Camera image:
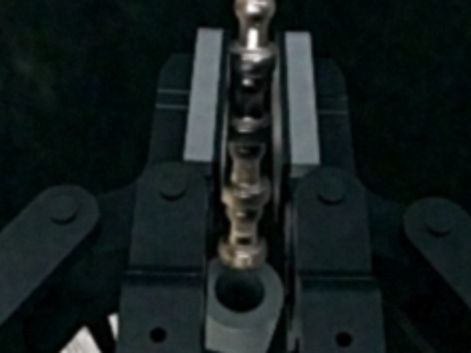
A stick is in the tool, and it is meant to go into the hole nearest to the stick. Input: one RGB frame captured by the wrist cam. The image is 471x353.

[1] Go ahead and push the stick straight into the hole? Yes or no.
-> No. Tilt the stick's back end 10° to the right and 22° nearer to the camera, pivoting on its leading end. Move the stick 1.2 mm to the right and 5.3 mm nearer to the camera. Then slide it straight in.
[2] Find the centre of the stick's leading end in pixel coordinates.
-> (242, 258)
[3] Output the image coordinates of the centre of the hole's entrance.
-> (239, 290)
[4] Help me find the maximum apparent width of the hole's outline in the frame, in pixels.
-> 51 px
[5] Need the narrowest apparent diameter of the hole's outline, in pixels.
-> 43 px
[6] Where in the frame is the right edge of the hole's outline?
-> (264, 296)
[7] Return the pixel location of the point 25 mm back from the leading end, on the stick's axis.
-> (246, 165)
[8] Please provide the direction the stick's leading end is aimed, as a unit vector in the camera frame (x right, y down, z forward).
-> [-0.05, 0.93, 0.37]
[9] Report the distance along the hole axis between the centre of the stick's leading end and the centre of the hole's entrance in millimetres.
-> 6.2 mm
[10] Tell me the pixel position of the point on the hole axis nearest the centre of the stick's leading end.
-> (243, 277)
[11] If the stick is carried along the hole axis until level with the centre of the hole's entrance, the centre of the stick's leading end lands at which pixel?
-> (239, 271)
